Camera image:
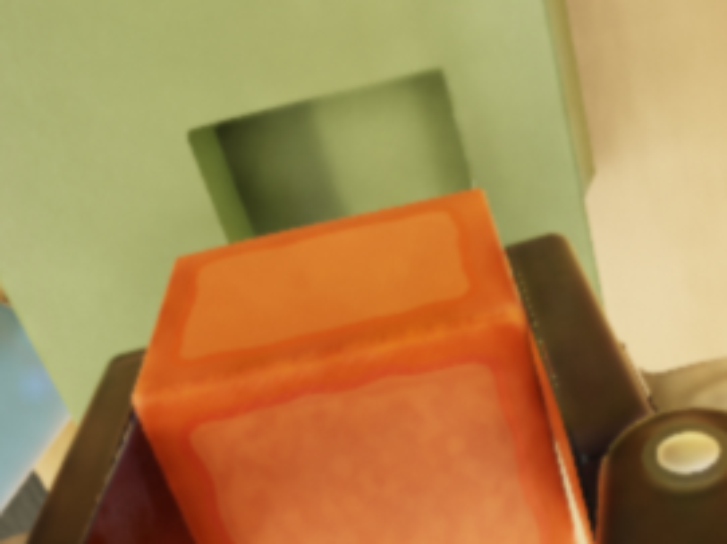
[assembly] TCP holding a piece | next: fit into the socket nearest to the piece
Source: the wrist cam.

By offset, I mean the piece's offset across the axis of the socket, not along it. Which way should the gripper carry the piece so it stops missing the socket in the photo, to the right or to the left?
It should carry it to the left.

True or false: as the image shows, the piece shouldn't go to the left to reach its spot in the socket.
False

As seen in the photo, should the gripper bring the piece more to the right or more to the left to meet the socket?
It should bring it more to the left.

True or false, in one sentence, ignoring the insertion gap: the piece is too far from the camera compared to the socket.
True, it is too far from the camera.

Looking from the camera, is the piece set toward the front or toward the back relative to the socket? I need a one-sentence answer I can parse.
It is set toward the back.
